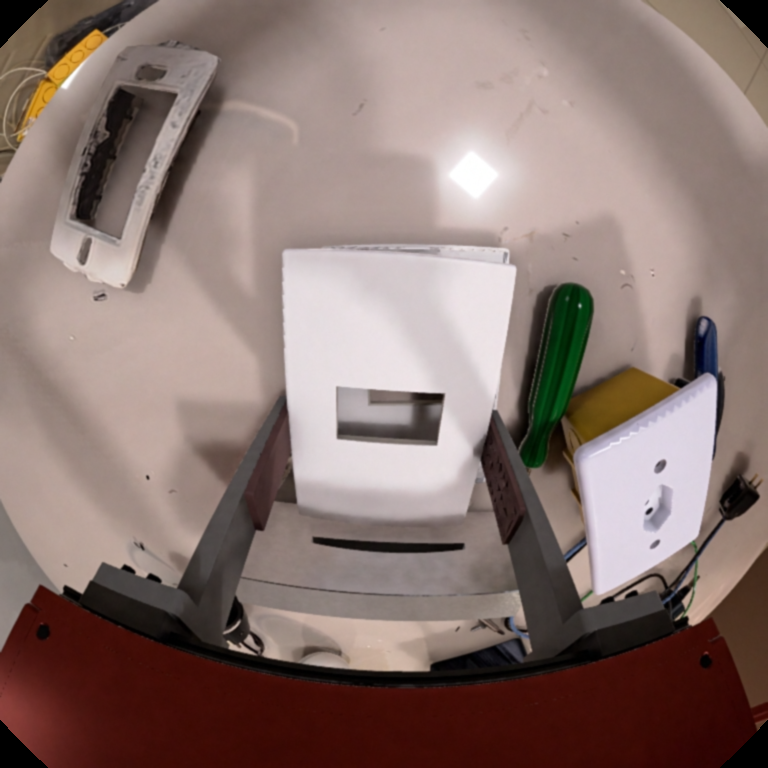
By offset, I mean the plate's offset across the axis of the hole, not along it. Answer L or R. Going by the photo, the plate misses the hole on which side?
L

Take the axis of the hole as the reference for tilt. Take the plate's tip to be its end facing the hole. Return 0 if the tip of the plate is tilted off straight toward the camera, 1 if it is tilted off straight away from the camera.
1

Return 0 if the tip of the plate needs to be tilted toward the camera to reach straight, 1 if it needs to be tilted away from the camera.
0

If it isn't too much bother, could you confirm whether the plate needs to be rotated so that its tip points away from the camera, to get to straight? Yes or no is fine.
No

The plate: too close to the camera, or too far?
Too close
